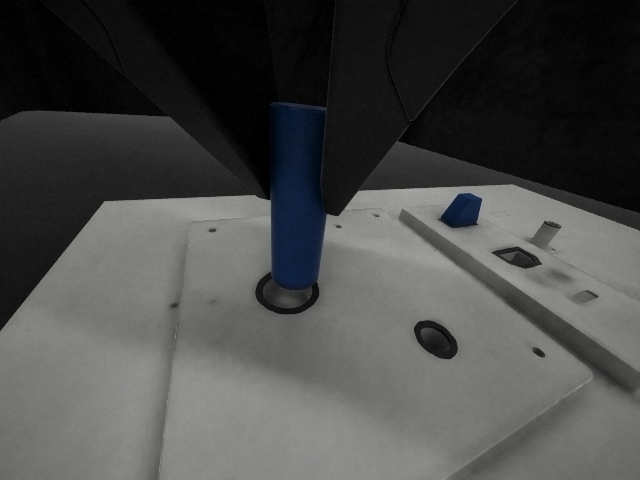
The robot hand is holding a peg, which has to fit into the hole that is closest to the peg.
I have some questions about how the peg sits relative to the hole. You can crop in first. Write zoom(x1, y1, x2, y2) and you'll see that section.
zoom(100, 30, 390, 320)
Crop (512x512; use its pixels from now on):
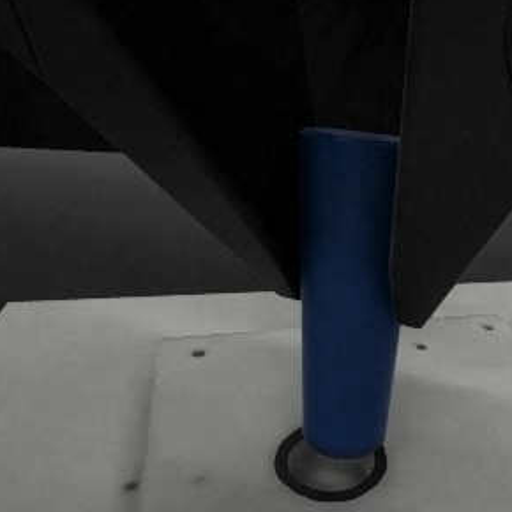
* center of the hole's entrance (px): [332, 457]
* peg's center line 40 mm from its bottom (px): [359, 215]
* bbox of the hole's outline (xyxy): [287, 428, 374, 491]
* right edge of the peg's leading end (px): [386, 433]
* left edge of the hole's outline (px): [287, 455]
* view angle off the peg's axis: 49 degrees
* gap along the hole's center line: 6.0 mm
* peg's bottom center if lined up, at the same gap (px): [333, 434]
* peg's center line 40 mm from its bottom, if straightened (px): [361, 216]
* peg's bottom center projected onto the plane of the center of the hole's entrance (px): [343, 454]

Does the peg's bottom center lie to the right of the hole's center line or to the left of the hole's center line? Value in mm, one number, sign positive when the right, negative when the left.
+2.1

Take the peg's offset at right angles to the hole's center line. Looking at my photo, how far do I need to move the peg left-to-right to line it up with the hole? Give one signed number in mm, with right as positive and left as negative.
-2.1 mm

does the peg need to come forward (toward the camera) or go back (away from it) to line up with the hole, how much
forward, 1.0 mm
